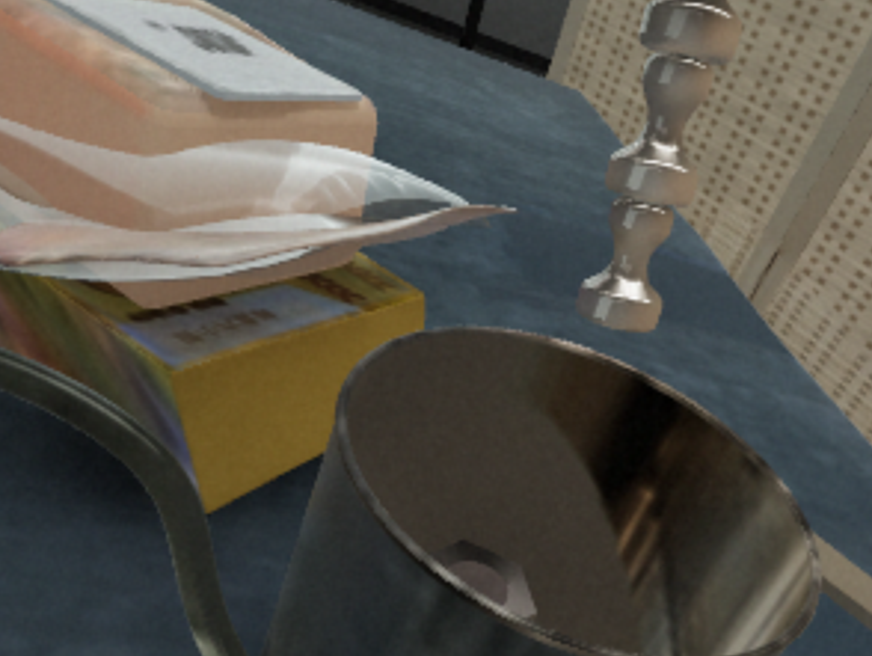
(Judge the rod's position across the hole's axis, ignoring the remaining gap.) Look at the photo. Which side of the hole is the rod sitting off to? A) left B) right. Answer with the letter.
B

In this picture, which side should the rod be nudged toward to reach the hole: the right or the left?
It should be nudged toward the left.

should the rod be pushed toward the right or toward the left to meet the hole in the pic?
toward the left

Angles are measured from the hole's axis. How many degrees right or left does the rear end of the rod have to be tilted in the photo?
10.2° right.

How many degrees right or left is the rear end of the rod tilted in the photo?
10.2° left.

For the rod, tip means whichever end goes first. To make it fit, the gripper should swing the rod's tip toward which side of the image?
Left

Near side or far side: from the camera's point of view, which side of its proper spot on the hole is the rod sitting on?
Far side

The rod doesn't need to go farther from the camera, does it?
No, it doesn't.

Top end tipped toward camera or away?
away

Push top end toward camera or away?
toward
